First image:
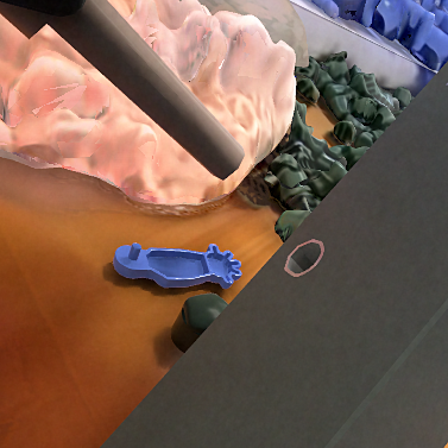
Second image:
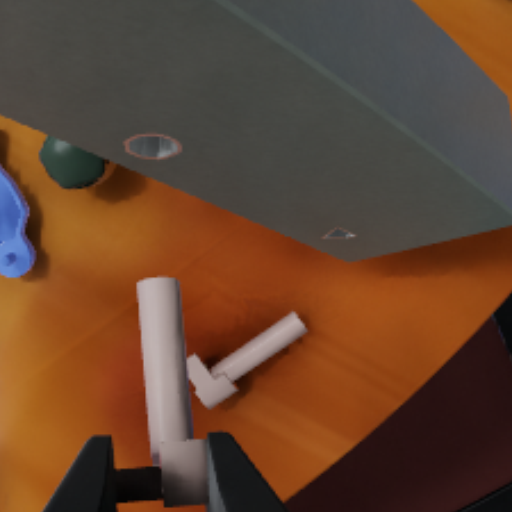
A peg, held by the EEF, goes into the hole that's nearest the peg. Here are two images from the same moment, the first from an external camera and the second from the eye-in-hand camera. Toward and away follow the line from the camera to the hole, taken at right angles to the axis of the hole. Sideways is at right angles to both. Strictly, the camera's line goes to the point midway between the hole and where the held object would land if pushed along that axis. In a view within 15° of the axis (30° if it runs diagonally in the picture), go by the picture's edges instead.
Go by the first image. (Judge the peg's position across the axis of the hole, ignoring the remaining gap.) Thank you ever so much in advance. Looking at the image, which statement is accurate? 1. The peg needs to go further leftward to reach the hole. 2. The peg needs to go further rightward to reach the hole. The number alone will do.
1

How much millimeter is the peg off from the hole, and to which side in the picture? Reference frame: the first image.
1 mm to the right

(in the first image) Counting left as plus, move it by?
1 mm

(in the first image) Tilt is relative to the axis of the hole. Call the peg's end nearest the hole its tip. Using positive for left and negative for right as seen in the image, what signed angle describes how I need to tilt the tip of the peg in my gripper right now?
5°

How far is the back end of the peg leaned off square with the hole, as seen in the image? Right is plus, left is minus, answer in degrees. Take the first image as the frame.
-5°

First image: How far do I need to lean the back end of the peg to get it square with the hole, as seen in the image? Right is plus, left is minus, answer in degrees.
5°

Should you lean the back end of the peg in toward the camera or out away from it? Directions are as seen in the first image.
away

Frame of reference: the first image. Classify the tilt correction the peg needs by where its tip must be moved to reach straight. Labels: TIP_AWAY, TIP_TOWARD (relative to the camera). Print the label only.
TIP_TOWARD

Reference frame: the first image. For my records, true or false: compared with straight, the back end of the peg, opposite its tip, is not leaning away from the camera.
True

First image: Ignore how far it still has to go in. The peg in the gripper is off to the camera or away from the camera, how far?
To the camera, 3 mm.

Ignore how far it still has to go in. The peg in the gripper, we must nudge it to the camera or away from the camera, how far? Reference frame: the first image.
Away from the camera, 3 mm.

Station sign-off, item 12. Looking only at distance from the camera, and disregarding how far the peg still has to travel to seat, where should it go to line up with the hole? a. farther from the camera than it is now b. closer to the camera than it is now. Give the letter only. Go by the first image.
a
